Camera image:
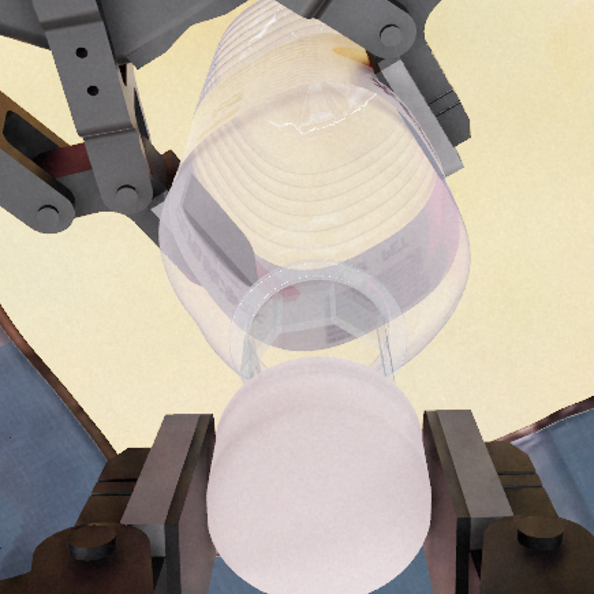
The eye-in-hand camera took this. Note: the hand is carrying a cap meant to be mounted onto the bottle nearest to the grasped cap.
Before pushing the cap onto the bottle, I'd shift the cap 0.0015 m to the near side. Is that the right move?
No. Tilt the cap's tail end 2.6° to the far side, pivoting on its leading end. Then make that move, and slide it straight on.
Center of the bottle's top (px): [319, 386]
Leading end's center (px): [319, 449]
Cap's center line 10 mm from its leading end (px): [319, 486]
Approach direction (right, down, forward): [-0.05, -0.40, 0.92]
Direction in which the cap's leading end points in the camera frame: [-0.04, -0.36, 0.93]
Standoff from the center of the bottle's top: 0.0163 m
